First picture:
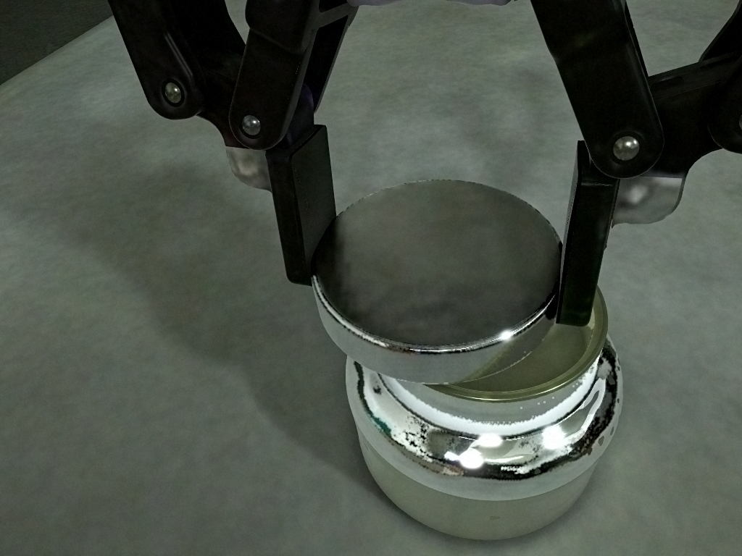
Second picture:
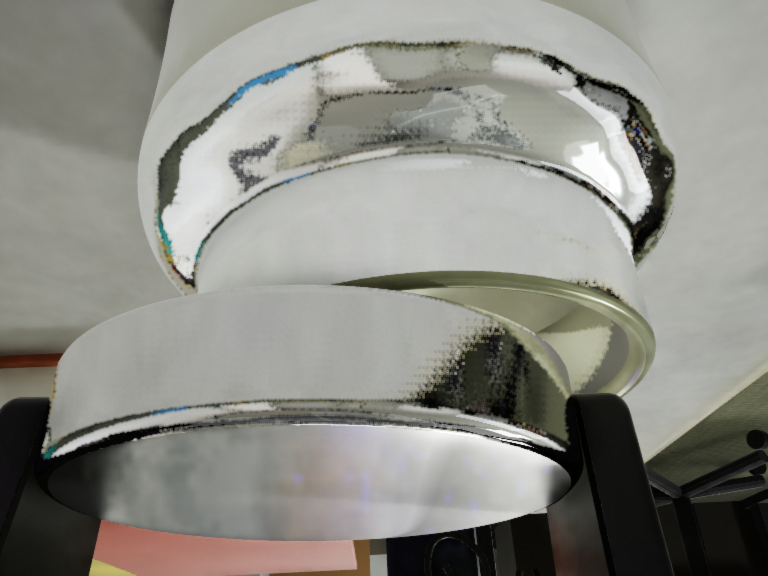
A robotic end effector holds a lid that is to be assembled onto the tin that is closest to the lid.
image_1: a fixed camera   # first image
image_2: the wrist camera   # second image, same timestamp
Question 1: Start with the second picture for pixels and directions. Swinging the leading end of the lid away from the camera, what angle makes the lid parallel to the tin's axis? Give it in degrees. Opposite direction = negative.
0.2
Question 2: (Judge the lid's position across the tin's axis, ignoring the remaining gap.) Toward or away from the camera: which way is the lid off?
Toward the camera
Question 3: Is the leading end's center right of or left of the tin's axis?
left
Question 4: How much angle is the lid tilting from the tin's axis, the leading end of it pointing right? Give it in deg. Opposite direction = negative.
1.3
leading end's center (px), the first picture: [435, 284]
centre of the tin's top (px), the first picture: [485, 300]
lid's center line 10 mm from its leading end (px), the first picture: [434, 257]
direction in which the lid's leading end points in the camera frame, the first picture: [0.10, 0.71, 0.70]
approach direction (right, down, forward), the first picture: [0.08, 0.71, 0.70]
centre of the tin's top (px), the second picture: [421, 393]
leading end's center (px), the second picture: [320, 404]
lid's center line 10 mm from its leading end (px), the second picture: [318, 481]
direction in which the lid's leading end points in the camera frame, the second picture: [-0.02, -0.87, 0.49]
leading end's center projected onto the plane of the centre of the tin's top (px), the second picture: [320, 394]
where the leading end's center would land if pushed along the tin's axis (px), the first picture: [435, 288]
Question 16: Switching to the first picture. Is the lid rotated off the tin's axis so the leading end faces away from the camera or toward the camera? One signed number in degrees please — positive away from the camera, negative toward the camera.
0.0
